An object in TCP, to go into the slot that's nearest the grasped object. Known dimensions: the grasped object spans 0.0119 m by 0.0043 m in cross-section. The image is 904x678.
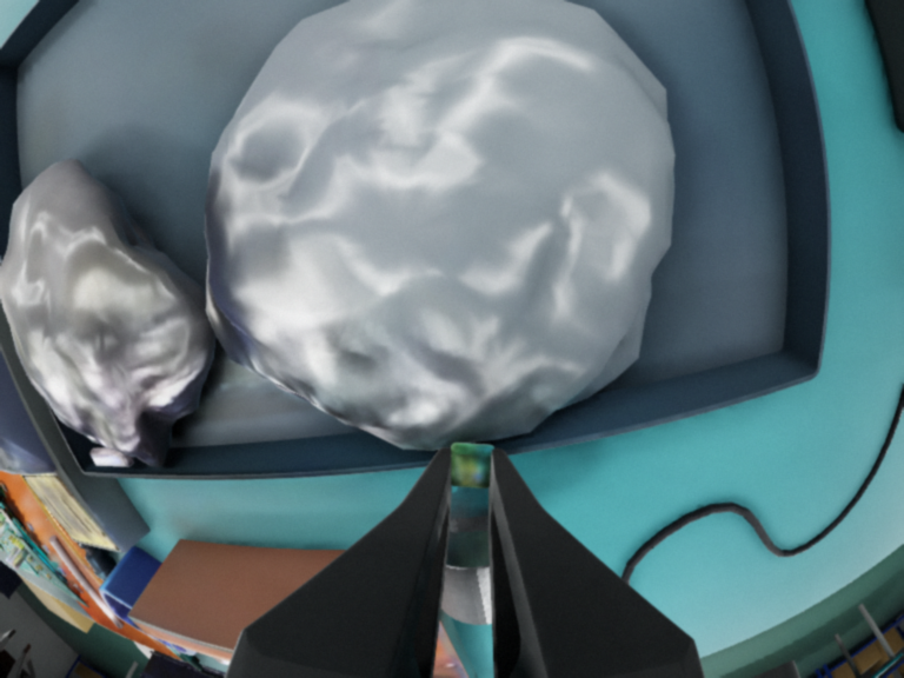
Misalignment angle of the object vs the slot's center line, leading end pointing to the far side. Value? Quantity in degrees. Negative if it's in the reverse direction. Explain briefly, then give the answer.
Leading end at x=469, y=484
10 mm back along its center line: x=472, y=456
If it were straight, that would be at x=465, y=457
The difference has a component of 0.6 px to the near side
At about 2.18 px/mm, that's 0.6 / 2.18 = 0.3 mm
Its rear end leans asin(0.3 / 10) = 2° that way, so its leading end points to the far side
Answer: 2
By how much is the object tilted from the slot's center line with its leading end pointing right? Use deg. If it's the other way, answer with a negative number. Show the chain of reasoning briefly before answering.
Leading end at x=469, y=484
10 mm back along its center line: x=472, y=456
If it were straight, that would be at x=465, y=457
The difference has a component of 7.1 px right
At about 3.73 px/mm, that's 7.1 / 3.73 = 1.9 mm
Its rear end leans asin(1.9 / 10) = 11° that way, so its leading end points left
Answer: -11
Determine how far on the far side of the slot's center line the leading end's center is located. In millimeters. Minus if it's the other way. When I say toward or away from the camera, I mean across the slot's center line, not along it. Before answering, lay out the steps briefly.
Leading end at x=469, y=484, slot at x=472, y=524
Gap along the axis ≈ 12.5 mm
Pushed straight in, it lands at x=475, y=515
Its miss has a component of 8.4 px to the far side
Scale that way ≈ 2.33 px/mm
Offset = 8.4 / 2.33 = 3.6 mm
Answer: 3.6
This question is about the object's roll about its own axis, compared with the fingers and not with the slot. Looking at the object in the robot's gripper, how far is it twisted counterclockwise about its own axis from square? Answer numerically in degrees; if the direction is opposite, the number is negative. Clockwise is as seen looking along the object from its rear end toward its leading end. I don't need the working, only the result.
-1
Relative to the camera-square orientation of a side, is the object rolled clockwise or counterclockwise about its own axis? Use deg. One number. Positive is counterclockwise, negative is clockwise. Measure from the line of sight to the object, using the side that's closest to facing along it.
2
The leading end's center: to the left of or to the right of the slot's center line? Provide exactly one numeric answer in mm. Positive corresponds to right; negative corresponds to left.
1.2
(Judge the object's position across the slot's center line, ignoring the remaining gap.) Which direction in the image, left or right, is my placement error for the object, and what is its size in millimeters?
Right, 1.2 mm
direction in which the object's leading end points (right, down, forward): [-0.04, 0.94, 0.34]
